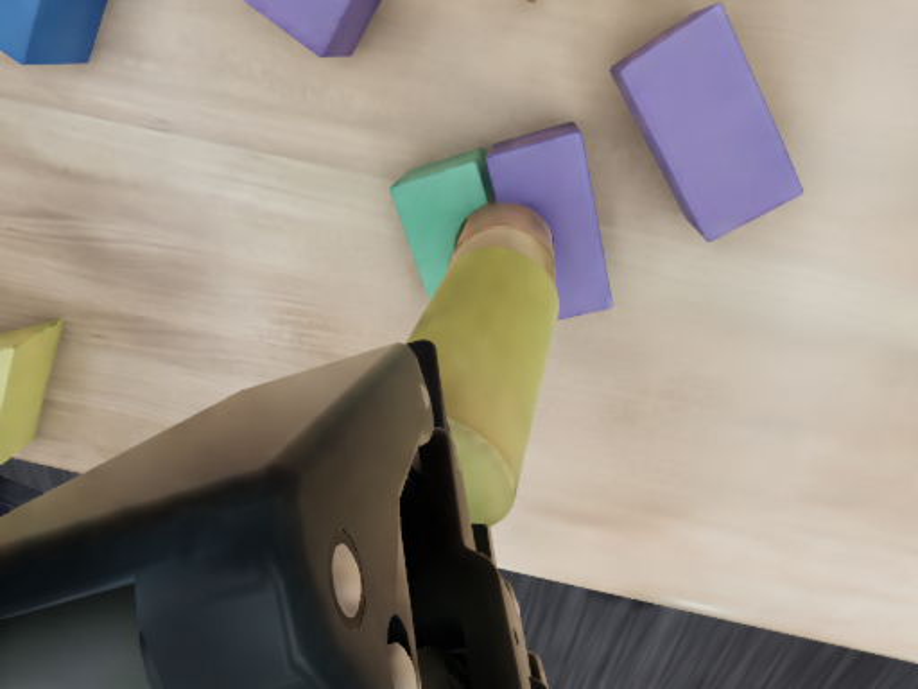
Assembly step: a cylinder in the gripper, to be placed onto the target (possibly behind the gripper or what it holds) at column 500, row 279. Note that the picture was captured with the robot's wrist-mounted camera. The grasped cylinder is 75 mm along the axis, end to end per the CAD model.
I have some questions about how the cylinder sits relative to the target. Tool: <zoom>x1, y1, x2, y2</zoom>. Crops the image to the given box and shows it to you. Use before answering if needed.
<zoom>280, 160, 640, 520</zoom>
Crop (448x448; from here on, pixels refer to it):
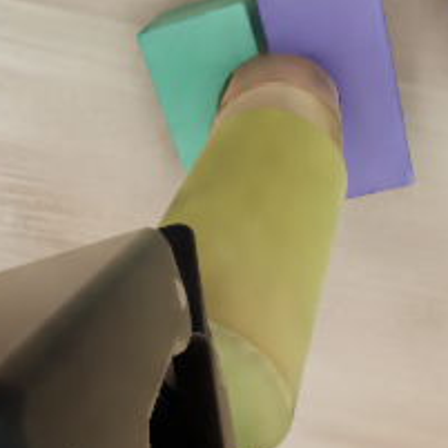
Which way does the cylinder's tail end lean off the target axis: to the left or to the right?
Left
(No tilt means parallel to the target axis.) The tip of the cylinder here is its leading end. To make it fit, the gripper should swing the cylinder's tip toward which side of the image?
Left
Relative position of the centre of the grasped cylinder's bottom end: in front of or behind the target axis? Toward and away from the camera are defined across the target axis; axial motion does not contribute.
In front
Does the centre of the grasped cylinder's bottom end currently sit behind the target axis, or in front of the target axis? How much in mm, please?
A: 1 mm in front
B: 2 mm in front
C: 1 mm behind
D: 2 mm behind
B
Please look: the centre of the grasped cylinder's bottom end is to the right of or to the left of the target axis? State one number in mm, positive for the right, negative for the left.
1
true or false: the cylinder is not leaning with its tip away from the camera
true
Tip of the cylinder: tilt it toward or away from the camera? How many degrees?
Away, 11°
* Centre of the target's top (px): x=274, y=148
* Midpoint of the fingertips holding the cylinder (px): x=168, y=315
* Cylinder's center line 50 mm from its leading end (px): x=221, y=301
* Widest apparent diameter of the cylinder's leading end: 148 px
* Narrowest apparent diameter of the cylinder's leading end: 122 px
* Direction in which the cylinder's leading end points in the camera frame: [0.27, -0.58, 0.77]
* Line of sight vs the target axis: 20°
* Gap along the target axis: 25 mm
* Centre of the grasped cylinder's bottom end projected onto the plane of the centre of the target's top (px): x=278, y=141
